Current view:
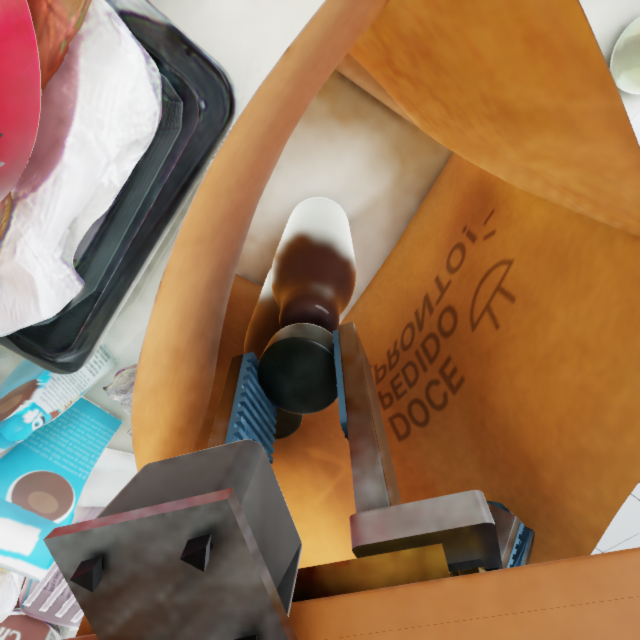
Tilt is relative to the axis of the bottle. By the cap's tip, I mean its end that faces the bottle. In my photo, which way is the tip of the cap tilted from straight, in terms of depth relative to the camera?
Away from the camera
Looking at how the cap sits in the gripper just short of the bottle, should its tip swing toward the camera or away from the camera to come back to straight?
Its tip should swing 6° toward the camera.
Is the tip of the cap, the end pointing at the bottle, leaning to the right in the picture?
Yes
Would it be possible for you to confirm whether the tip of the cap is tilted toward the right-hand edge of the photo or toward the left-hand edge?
It is tilted toward the right-hand edge.
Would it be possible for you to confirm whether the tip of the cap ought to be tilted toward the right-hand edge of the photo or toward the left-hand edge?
It ought to be tilted toward the left-hand edge.
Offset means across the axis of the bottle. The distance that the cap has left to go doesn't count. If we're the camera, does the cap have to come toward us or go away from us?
toward us
